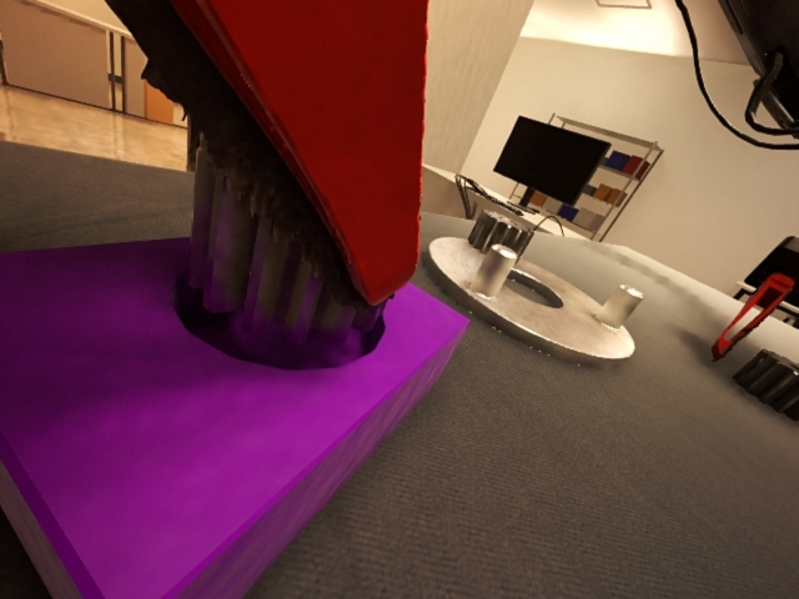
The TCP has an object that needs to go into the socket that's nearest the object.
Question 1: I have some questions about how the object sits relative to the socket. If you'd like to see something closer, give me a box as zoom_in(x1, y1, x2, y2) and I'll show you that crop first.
zoom_in(20, 130, 450, 560)
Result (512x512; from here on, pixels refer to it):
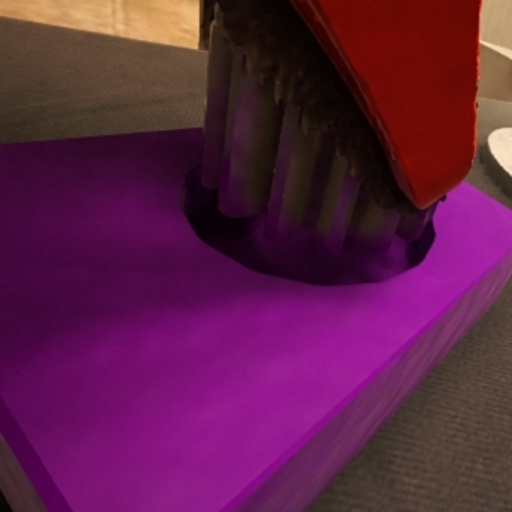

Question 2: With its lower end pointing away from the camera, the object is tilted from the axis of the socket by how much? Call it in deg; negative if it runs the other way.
0

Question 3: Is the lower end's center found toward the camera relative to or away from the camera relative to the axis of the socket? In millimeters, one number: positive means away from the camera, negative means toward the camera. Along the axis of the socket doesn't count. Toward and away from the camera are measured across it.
2

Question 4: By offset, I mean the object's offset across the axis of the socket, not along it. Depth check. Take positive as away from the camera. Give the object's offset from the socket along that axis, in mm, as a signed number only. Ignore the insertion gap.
+2
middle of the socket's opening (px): [323, 200]
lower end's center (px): [328, 185]
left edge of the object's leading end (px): [207, 156]
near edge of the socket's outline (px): [302, 283]
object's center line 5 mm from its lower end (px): [333, 163]
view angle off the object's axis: 60°
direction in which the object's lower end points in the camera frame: [-0.35, 0.82, 0.45]
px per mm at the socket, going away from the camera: 2.8
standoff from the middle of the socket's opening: 2 mm
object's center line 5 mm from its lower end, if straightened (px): [333, 162]
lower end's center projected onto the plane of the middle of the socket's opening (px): [325, 195]
